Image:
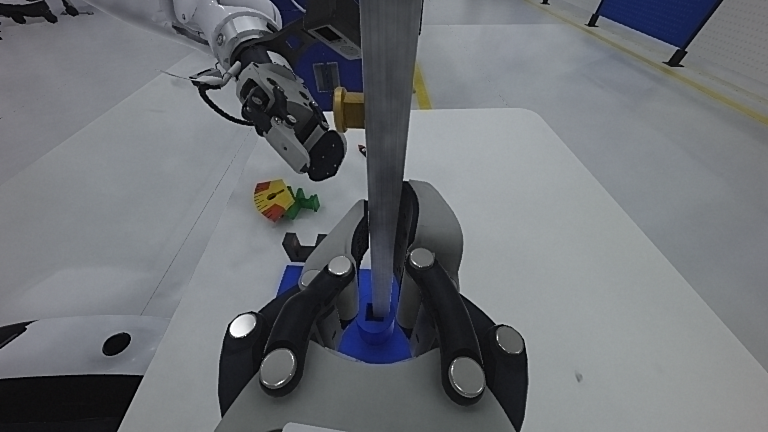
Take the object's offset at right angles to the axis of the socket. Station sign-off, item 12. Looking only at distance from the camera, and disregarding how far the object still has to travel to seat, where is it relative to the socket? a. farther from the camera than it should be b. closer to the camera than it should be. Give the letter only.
a
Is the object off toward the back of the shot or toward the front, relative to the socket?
Toward the back
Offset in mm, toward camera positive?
-2.1 mm
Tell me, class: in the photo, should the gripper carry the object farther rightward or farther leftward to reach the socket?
It should carry it farther leftward.
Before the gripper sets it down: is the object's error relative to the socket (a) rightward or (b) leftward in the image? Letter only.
a
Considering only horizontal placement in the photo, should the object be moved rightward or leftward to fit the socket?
It should be moved leftward.
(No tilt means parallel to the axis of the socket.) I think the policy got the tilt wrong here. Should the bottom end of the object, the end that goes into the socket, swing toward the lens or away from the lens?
toward
